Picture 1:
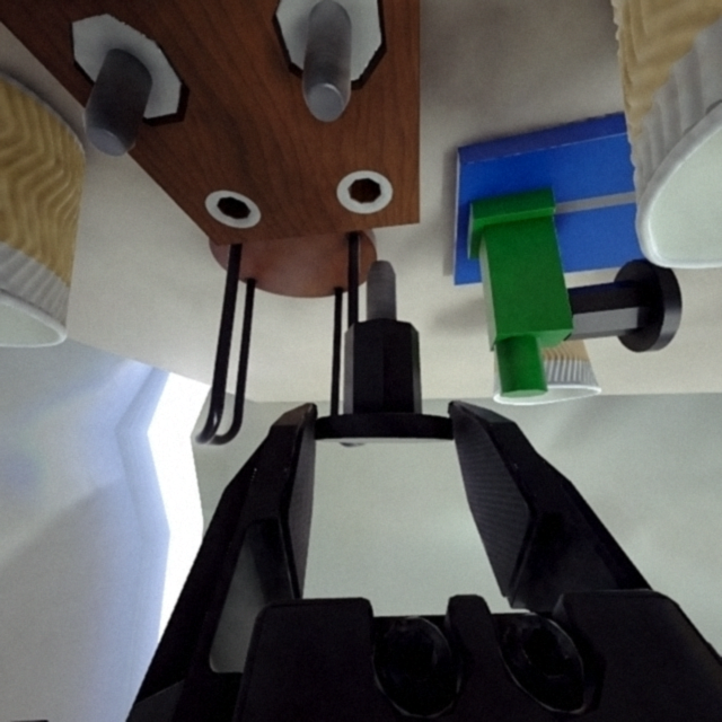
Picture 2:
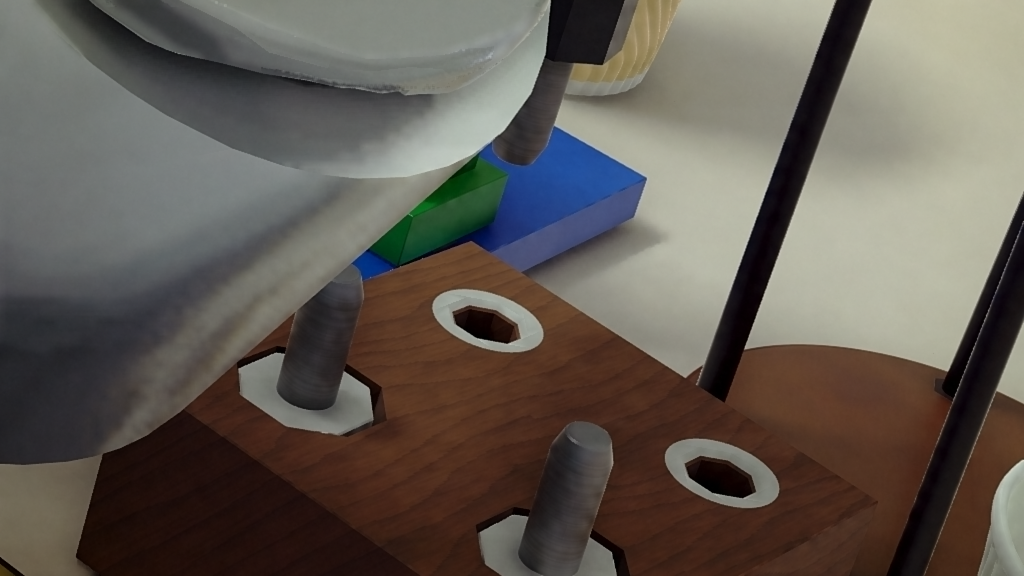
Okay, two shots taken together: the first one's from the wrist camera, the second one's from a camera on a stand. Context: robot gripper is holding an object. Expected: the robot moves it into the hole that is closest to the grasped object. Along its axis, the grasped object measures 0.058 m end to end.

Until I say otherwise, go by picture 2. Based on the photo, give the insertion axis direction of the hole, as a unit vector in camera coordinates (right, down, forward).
[-0.27, 0.84, 0.46]

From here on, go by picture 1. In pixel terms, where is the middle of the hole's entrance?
(364, 193)

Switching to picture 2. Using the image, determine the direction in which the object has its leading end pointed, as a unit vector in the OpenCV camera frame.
[-0.28, 0.84, 0.46]

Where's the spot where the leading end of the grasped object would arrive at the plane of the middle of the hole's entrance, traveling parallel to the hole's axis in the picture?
(465, 304)

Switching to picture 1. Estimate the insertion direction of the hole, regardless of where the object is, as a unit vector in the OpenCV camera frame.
[0.00, -0.96, 0.28]

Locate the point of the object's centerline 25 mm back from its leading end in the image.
(381, 334)

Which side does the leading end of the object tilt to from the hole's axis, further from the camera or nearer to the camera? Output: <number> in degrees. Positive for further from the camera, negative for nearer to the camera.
-1

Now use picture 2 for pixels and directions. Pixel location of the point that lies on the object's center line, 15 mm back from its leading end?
(538, 79)

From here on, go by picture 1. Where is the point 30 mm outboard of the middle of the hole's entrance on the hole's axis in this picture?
(364, 265)

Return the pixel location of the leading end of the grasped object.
(380, 265)

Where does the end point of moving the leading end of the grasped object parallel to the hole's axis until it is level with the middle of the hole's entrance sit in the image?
(379, 192)

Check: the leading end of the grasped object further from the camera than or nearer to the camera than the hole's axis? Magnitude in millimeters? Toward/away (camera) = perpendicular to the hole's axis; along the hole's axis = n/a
0.4 mm nearer

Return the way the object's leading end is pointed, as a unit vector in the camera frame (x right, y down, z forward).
[0.01, -0.96, 0.27]

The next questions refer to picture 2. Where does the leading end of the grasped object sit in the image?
(512, 156)

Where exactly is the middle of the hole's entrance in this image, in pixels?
(488, 320)

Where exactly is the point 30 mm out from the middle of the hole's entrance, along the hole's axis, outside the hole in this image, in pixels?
(535, 172)
